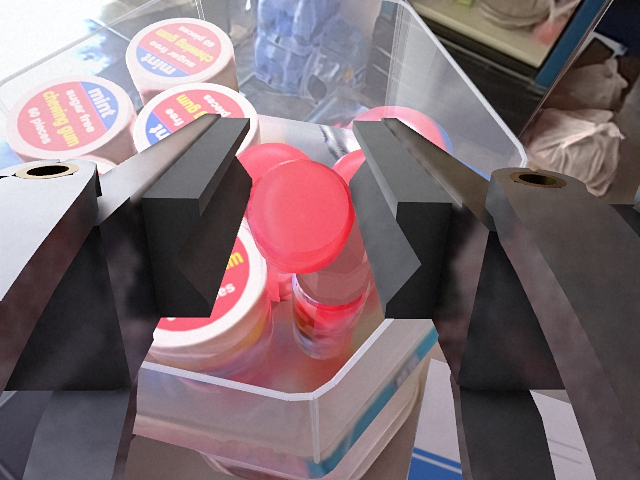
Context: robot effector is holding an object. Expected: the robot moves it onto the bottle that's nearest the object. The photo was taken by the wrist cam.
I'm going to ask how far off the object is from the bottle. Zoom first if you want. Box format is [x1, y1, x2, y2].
[230, 90, 500, 360]
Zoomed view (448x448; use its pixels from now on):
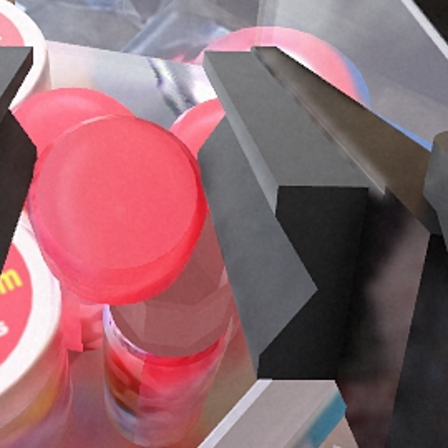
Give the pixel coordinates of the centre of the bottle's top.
(178, 257)
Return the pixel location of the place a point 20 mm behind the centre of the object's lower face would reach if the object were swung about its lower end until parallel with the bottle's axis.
(118, 162)
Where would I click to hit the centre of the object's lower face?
(117, 227)
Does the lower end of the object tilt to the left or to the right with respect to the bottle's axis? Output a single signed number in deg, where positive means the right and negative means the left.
-1.1
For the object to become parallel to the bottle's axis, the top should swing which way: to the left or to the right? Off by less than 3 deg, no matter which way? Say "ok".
ok
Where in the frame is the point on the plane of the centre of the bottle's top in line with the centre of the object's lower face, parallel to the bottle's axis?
(116, 247)
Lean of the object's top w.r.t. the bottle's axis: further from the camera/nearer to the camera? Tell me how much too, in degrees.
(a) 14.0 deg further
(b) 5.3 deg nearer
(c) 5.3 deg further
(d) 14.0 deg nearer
d
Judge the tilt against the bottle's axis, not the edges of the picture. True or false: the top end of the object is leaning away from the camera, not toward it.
False
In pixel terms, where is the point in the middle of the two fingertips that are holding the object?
(118, 109)
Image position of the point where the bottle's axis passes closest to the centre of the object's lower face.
(181, 238)
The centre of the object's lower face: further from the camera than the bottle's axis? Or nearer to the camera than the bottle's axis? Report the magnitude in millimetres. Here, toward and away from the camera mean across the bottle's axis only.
further, 1.0 mm
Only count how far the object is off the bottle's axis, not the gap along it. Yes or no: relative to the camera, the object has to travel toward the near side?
Yes
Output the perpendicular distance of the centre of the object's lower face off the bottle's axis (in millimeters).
11.9 mm
